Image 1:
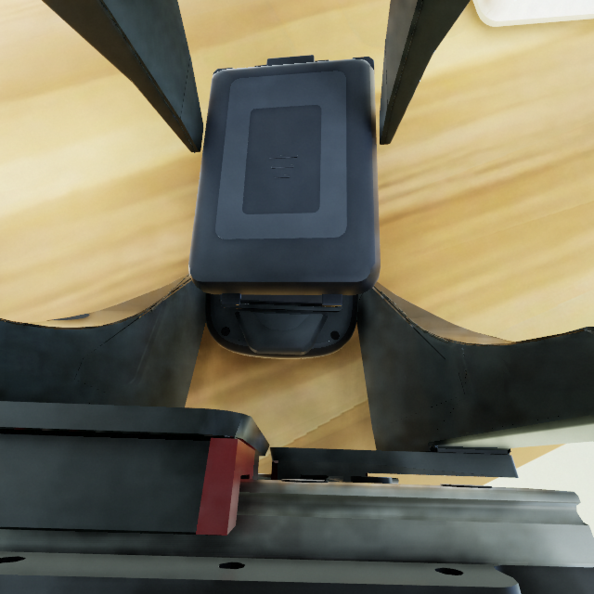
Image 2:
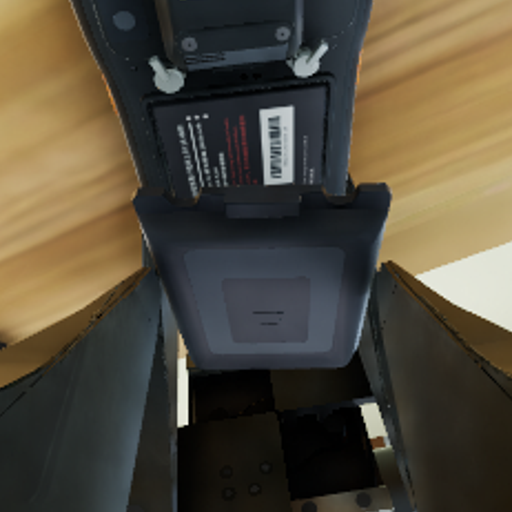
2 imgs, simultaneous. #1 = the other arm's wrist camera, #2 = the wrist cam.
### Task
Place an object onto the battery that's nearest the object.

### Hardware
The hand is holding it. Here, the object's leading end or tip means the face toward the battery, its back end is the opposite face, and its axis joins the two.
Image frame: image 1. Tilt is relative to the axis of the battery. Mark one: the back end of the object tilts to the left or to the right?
left
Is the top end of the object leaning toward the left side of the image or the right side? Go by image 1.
Left side
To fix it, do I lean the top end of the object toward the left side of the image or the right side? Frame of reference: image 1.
Right side
